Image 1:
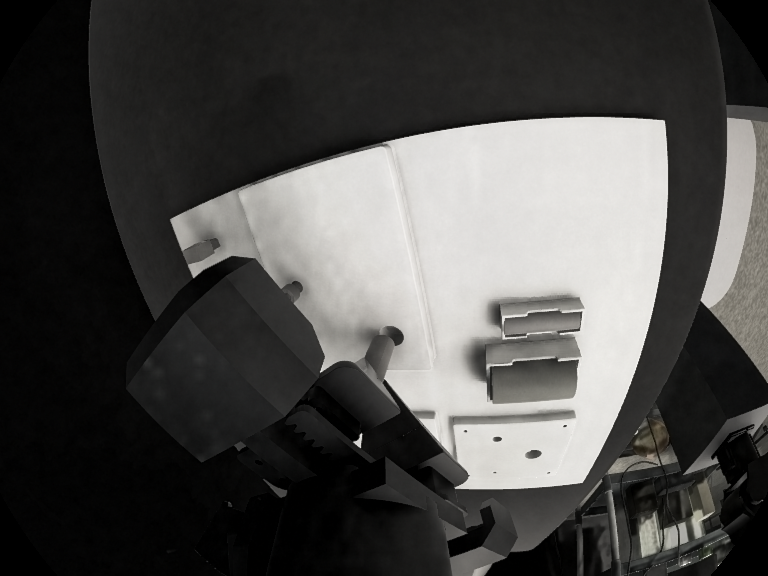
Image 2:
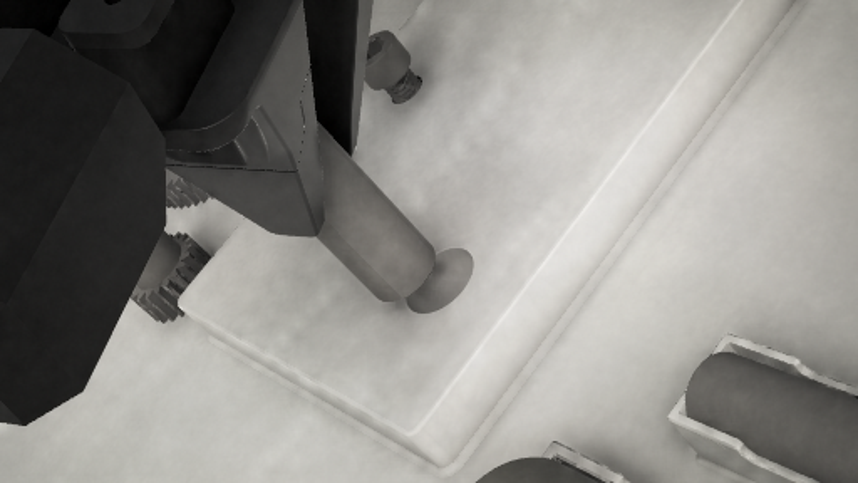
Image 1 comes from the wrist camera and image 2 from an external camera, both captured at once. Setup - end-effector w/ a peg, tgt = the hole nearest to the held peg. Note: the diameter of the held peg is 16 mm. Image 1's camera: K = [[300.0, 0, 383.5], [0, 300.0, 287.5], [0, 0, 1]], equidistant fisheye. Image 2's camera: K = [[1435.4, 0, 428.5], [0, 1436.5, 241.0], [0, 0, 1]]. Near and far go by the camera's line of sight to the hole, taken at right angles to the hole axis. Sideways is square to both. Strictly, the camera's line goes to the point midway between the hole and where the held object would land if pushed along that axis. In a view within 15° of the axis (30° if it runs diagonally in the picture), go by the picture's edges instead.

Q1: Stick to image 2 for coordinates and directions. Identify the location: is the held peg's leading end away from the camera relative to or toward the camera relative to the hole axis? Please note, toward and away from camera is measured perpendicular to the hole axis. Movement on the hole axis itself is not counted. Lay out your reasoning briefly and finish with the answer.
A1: Image 2: leading end at (404, 272), hole at (439, 279)
Image 1: leading end at (383, 343), hole at (391, 336)
Let g be the gap along the axis, d the offset away from image 2's camera, and s the offset to the right in image 2
s ≈ -4.0 mm
In image 2 it looks 6.1 mm out along the axis: 0.81 g + 0.58 d = 6.1
In image 1 it looks -3.2 mm across the axis (right is positive): -0.97 d - 0.26 s = -3.2
Solving: g = 4.4 mm, d = 4.4 mm
Answer: Away

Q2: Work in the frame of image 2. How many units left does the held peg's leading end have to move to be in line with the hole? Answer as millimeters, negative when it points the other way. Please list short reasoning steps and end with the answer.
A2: Leading end at (404, 272), hole at (439, 279)
Gap along the axis ≈ 4.3 mm
Pushed straight in, it lands at (416, 284)
Its miss has a component of 19.3 px left
Scale that way ≈ 4.77 px/mm
Offset = 19.3 / 4.77 = 4.0 mm
Answer: -4.0

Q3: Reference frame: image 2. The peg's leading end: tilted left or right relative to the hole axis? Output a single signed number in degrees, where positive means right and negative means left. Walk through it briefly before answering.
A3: Leading end at (404, 272)
20 mm back along its center line: (349, 214)
If it were straight, that would be at (348, 213)
The difference has a component of 0.1 px right
At about 4.97 px/mm, that's 0.1 / 4.97 = 0.0 mm
Its tail end leans asin(0.0 / 20) = 0° that way
Answer: 0

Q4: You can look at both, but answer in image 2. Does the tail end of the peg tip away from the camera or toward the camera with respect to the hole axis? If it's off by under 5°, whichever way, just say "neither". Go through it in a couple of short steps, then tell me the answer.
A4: If it were straight, the peg would be seen about 56° from end-on
It's seen about 54° from end-on
Its tail end leans 56 - 54 = 2° toward the camera, so its leading end points away from the camera
Answer: neither

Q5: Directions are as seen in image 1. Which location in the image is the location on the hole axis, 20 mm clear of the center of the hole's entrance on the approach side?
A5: (383, 355)

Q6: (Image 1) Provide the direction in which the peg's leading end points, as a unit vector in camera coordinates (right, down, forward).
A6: [0.24, -0.48, 0.85]

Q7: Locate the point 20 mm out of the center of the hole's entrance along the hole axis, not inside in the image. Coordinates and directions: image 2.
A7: (383, 220)

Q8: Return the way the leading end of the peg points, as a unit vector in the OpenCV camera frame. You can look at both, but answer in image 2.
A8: [0.55, 0.60, 0.59]

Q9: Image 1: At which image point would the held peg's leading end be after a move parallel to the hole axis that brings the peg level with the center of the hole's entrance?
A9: (384, 339)
